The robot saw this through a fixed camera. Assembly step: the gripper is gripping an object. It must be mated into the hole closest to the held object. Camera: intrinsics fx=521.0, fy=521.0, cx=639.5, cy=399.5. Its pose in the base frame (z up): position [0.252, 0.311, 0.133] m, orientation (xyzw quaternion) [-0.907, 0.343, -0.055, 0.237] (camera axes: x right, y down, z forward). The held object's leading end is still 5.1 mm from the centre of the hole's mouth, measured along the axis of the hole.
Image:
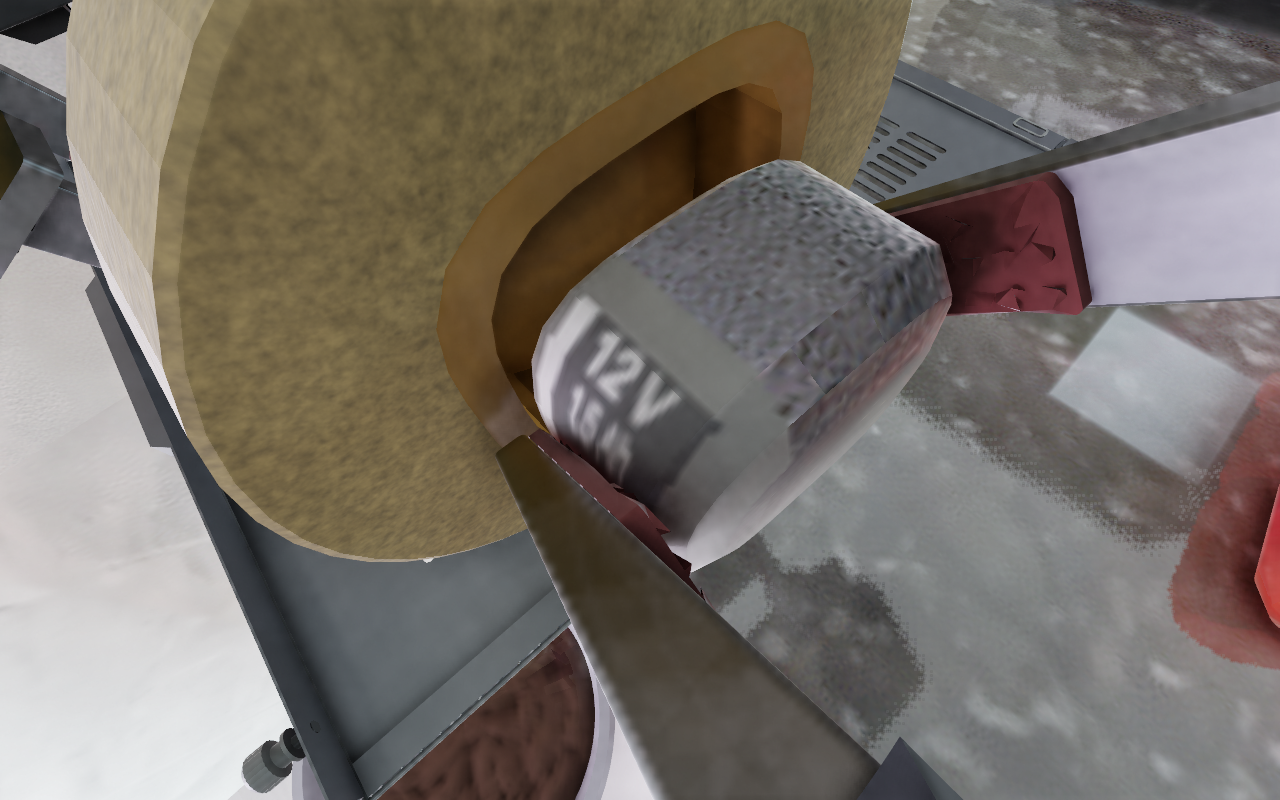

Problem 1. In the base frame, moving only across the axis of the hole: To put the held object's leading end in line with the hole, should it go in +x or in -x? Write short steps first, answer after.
Move down in the image ≈ -2.9 mm, along [-0.88, -0.03, -0.47]
Move away from the camera ≈ -3.4 mm, along [0.47, 0.02, -0.89]
x: -2.9 × -0.88 + -3.4 × 0.47 = 1.0 mm
Answer: +x
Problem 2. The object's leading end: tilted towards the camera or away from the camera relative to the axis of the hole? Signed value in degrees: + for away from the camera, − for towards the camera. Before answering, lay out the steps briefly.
If it were straight, the object would be seen about 65° from end-on
It's seen about 63° from end-on
Its rear end leans 65 - 63 = 2° towards the camera, so its leading end points away from the camera
Answer: 2
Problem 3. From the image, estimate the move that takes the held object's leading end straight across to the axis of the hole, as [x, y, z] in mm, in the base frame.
[1.0, 0.0, 4.3]
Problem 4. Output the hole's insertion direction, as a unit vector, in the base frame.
[-0.04, 1.00, 0.00]
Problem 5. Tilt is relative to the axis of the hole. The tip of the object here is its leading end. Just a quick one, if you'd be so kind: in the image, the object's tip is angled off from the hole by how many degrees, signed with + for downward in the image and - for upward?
-3°
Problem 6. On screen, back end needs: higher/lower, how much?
Higher, 3°
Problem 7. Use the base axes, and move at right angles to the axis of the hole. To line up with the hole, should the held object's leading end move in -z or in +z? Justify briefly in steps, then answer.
Move down in the image ≈ -2.9 mm, along [-0.88, -0.03, -0.47]
Move away from the camera ≈ -3.4 mm, along [0.47, 0.02, -0.89]
z: -2.9 × -0.47 + -3.4 × -0.89 = 4.4 mm
Answer: +z
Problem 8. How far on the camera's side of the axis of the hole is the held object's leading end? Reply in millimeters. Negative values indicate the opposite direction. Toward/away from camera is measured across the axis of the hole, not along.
-3.4
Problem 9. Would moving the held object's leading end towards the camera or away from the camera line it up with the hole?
Towards
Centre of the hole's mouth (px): (656, 288)
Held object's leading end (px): (673, 326)
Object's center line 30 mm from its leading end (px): (814, 455)
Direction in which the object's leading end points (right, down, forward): [-0.63, -0.66, 0.41]
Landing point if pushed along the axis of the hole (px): (652, 309)
